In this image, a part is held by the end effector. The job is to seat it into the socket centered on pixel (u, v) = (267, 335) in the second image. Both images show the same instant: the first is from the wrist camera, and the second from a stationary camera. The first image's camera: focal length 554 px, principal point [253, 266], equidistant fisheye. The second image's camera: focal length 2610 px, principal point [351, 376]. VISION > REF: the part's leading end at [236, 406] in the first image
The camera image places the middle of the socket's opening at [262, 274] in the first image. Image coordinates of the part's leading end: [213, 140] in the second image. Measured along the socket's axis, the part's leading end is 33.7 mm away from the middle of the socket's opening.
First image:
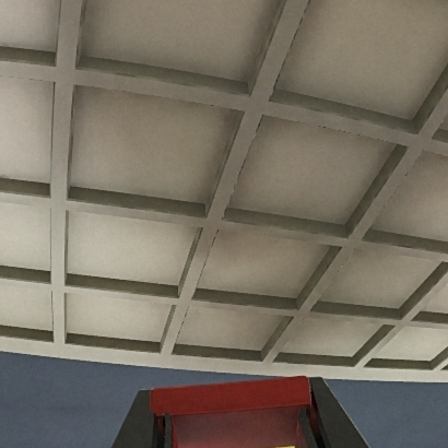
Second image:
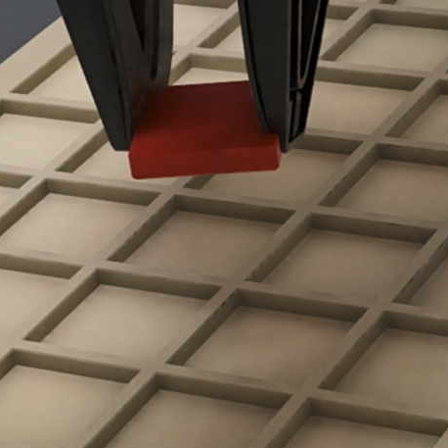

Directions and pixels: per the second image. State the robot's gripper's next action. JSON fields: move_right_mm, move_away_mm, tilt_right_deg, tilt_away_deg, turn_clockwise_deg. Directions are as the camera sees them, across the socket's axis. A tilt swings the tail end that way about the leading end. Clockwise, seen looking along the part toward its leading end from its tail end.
{"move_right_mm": 4.3, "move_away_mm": -10.6, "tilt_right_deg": 0, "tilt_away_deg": 1, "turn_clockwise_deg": 22}
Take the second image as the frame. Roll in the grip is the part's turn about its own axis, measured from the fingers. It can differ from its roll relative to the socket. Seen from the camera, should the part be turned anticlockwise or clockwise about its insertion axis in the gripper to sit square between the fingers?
Clockwise
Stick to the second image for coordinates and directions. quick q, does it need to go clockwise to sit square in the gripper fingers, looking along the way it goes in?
yes
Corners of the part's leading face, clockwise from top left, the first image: [148, 387], [308, 373], [308, 420], [181, 431]
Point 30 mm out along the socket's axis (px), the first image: [273, 403]
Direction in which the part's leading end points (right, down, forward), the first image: [-0.06, -0.83, 0.55]
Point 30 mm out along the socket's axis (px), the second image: [245, 183]
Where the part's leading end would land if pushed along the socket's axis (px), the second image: [239, 309]
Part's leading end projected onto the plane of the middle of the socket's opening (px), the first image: [229, 252]
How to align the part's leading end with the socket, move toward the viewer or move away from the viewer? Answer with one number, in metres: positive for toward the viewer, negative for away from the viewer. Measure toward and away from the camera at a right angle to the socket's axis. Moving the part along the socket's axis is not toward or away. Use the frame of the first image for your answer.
-0.009
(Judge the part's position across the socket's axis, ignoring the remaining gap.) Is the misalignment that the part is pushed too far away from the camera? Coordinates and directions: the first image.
No
